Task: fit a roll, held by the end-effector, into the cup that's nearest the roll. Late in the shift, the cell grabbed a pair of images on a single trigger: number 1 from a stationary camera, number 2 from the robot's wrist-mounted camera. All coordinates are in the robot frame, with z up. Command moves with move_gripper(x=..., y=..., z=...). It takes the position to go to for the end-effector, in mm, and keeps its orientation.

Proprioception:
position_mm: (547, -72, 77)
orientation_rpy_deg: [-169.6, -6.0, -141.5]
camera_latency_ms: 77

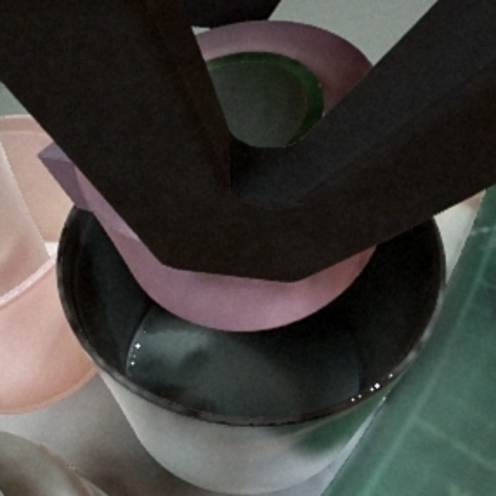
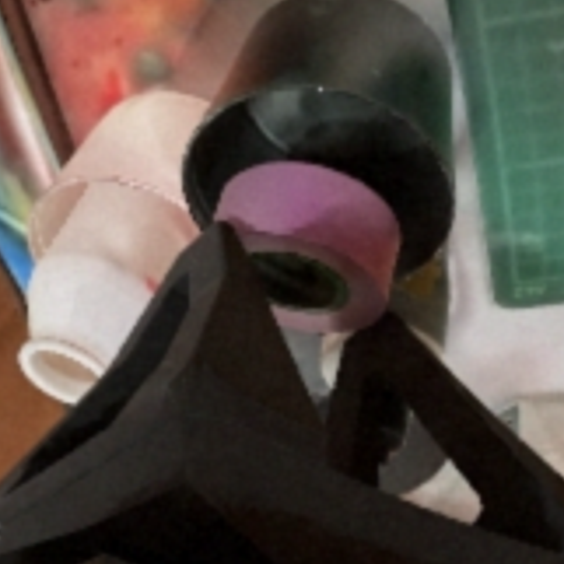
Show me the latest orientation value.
[-169.6, -6.0, -141.5]

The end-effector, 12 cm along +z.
move_gripper(x=547, y=-72, z=197)

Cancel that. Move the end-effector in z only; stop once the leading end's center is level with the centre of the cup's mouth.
move_gripper(x=547, y=-72, z=71)
